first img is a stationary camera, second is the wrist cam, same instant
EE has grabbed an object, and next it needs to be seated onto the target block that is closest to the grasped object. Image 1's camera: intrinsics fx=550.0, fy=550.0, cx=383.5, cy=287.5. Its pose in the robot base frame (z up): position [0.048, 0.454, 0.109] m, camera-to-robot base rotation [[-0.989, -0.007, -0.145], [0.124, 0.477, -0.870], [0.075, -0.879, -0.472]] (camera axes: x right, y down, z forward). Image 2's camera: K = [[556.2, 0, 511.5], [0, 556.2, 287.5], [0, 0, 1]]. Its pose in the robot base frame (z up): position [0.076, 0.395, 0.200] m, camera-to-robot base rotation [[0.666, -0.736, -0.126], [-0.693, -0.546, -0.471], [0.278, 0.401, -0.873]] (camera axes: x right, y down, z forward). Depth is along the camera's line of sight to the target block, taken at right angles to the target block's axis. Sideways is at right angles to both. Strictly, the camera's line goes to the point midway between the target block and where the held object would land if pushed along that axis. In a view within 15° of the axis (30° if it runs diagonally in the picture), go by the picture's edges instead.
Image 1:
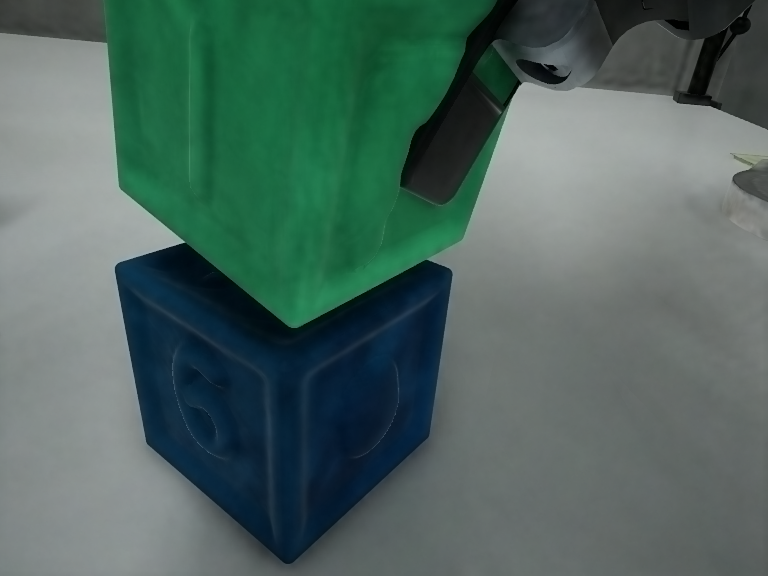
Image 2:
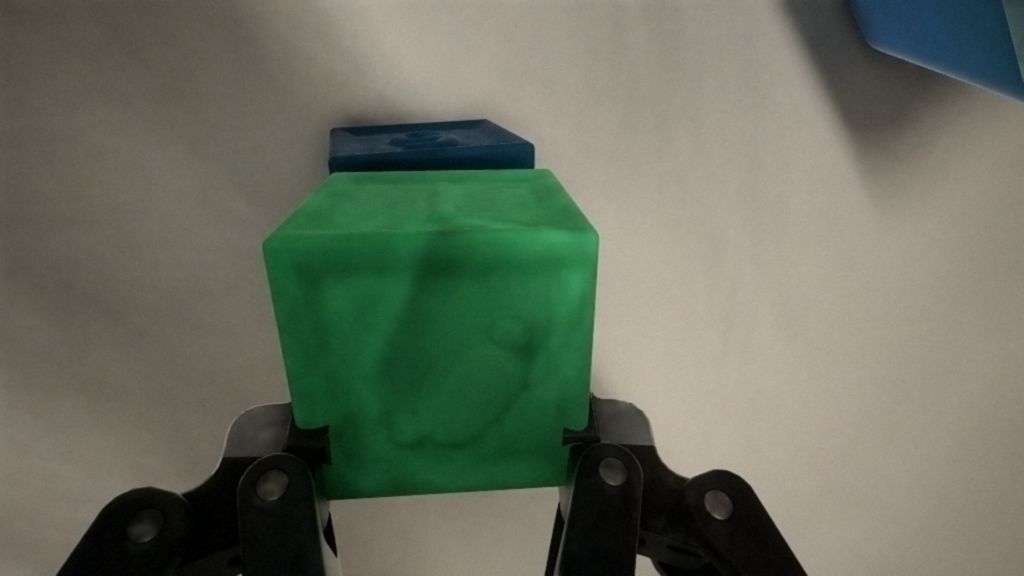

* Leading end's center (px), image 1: [300, 217]
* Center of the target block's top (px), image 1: [290, 265]
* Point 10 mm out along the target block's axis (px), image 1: [290, 224]
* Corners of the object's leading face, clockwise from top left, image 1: [115, 190], [305, 147], [464, 242], [292, 335]
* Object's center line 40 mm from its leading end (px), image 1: [328, 25]
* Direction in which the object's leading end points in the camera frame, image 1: [-0.22, 0.78, 0.58]
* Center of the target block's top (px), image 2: [443, 248]
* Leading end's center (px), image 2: [448, 270]
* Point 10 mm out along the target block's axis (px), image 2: [449, 261]
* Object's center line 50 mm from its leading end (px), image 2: [441, 371]
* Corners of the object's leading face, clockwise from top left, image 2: [330, 171], [552, 167], [547, 354], [355, 363]
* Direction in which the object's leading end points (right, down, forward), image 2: [-0.08, -0.40, 0.91]
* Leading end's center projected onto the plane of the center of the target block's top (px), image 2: [441, 256]
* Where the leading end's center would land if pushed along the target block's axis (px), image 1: [300, 262]

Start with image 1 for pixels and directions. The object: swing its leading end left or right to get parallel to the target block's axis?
Right

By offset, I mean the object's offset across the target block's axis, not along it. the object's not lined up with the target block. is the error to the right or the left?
to the right

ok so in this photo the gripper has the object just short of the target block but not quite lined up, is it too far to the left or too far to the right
too far to the right

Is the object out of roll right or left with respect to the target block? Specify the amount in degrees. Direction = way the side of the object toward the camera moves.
Left, 1 degree

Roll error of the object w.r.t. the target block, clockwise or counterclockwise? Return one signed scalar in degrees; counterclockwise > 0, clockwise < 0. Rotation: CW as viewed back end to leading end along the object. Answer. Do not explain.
-1

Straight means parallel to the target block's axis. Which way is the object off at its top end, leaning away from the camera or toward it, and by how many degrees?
Toward the camera, 9°

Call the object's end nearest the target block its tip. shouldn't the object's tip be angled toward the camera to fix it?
yes

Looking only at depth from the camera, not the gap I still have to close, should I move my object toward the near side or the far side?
Toward the near side.

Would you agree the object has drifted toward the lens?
No
